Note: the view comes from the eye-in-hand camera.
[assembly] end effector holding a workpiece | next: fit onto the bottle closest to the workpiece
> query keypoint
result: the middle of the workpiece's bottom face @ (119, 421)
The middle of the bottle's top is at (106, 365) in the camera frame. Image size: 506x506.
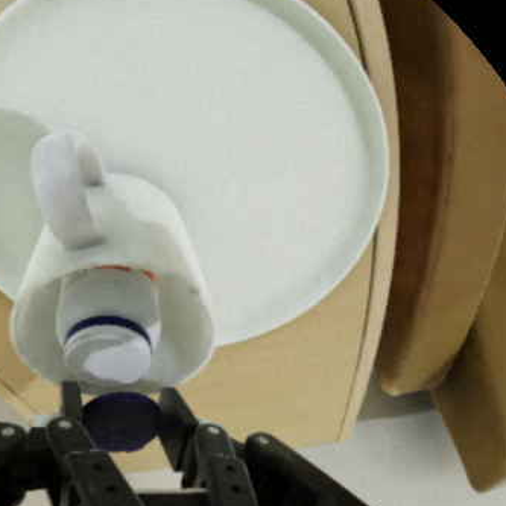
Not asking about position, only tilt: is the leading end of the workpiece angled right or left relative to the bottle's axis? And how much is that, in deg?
6° left
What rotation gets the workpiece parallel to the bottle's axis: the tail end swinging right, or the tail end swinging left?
Left
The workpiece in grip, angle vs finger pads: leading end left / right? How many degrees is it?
Can't tell exactly from this view: probably between 5° left and 29° right. I'd look again from closer, or from another side.
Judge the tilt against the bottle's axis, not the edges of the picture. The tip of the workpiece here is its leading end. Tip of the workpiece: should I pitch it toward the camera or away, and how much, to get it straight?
Toward, 9°
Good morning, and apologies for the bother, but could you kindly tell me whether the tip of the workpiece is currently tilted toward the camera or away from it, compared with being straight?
Away
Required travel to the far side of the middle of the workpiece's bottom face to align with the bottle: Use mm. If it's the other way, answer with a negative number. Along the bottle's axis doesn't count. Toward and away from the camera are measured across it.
-17.1
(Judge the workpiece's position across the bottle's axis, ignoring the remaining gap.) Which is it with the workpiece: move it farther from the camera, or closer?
Move it closer to the camera, 17.1 mm.
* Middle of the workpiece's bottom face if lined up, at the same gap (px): (105, 400)
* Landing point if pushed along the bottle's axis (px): (120, 387)
